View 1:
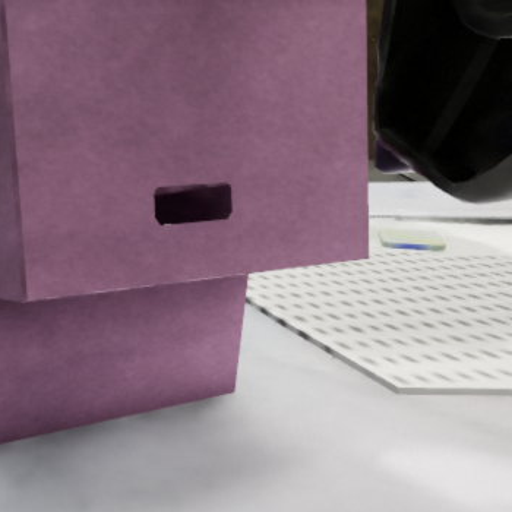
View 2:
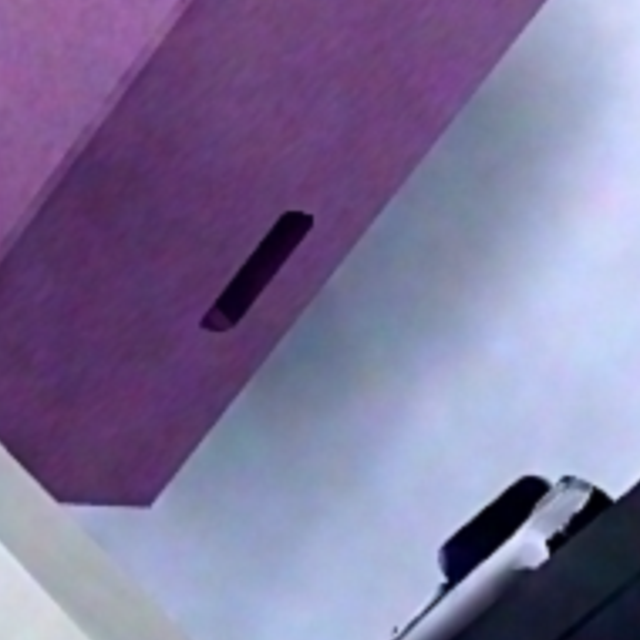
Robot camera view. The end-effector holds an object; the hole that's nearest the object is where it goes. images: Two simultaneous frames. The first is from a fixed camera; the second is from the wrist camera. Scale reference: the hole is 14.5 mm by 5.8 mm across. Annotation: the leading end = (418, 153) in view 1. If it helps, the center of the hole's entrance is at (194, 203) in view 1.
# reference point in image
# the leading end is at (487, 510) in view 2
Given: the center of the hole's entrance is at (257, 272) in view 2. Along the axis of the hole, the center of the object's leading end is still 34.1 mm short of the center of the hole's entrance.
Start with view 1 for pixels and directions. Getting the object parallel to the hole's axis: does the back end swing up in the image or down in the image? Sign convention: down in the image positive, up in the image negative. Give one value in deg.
1
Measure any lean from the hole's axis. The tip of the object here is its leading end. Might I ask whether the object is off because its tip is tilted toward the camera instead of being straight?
No
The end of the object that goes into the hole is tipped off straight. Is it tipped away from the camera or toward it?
away
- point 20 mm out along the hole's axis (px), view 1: (300, 189)
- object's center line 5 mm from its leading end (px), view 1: (464, 144)
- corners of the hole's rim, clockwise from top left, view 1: (153, 187), (231, 181), (232, 218), (155, 225)
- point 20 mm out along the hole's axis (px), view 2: (393, 412)
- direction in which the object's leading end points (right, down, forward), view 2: [-0.54, -0.78, 0.31]
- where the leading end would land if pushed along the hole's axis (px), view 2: (248, 263)
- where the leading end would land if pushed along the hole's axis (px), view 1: (197, 188)
